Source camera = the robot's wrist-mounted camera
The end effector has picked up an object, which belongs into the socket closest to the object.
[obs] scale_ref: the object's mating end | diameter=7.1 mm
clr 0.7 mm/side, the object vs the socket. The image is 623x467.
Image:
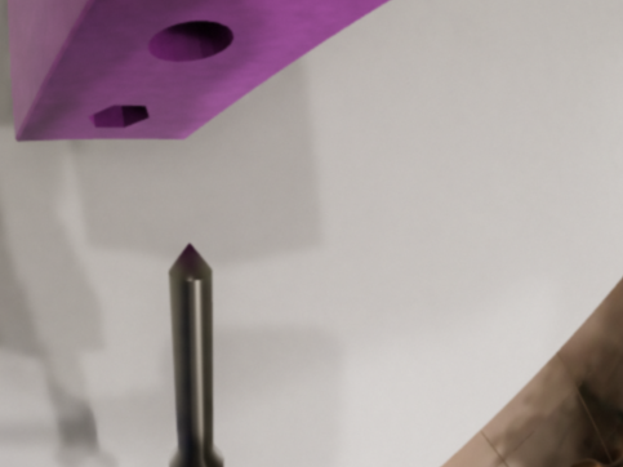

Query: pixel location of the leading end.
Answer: x=189, y=242

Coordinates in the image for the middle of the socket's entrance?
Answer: x=190, y=42

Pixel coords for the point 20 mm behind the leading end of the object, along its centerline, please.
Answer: x=194, y=402

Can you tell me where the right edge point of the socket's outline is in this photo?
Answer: x=233, y=36

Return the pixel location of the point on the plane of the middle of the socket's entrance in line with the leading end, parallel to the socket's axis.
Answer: x=162, y=60

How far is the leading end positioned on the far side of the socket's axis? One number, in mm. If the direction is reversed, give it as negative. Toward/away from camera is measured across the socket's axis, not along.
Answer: +3.1

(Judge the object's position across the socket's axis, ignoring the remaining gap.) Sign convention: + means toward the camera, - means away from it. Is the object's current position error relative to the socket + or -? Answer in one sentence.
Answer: The error is -.

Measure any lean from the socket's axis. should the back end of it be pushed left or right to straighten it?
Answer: right

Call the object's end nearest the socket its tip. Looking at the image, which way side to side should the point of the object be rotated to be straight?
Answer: Left

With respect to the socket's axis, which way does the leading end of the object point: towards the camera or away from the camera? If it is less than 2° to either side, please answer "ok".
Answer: Towards

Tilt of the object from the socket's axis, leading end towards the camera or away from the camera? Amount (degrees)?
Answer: 30° towards

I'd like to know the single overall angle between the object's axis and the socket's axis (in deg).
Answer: 30
